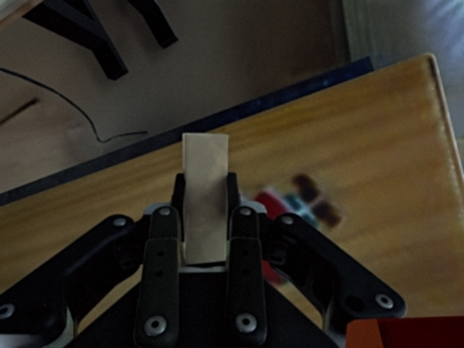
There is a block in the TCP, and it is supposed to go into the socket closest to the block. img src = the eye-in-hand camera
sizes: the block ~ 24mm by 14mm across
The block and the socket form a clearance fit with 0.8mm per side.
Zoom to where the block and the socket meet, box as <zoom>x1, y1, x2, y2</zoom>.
<zoom>90, 130, 270, 310</zoom>
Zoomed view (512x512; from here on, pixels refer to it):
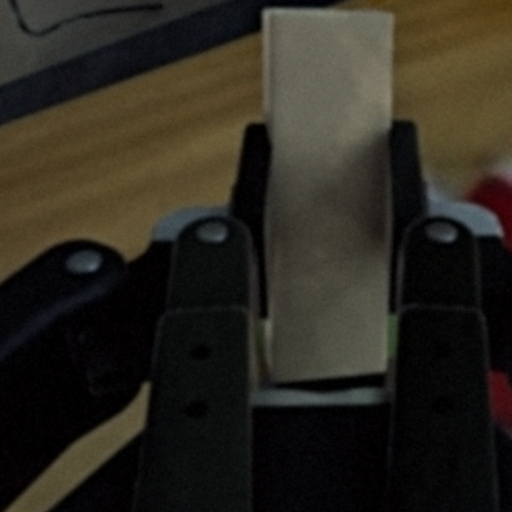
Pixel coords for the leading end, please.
(324, 363)
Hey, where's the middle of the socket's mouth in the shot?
(326, 373)
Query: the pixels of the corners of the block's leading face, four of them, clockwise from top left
(265, 354), (372, 344), (386, 372), (272, 384)
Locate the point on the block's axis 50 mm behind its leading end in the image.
(326, 134)
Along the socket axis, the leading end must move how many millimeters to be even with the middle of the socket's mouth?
2.5 mm
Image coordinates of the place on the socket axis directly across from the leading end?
(326, 362)
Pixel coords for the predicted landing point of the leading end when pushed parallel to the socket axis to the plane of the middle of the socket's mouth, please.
(324, 374)
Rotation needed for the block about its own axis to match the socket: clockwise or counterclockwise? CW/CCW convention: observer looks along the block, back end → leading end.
Clockwise
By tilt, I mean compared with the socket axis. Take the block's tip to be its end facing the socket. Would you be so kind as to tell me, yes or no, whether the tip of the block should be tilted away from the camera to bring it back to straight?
No
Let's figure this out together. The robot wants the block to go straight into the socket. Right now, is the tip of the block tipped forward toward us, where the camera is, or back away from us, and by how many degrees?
Back away from us, 2 degrees.
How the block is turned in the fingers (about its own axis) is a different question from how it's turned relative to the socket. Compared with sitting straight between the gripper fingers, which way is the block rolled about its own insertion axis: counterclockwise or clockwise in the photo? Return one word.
counterclockwise
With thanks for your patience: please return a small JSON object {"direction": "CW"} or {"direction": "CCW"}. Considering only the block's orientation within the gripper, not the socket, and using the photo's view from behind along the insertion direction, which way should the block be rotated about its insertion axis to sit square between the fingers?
{"direction": "CW"}
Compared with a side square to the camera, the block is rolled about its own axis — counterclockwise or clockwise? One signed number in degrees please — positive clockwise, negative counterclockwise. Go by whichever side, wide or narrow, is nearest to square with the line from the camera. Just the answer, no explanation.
-10
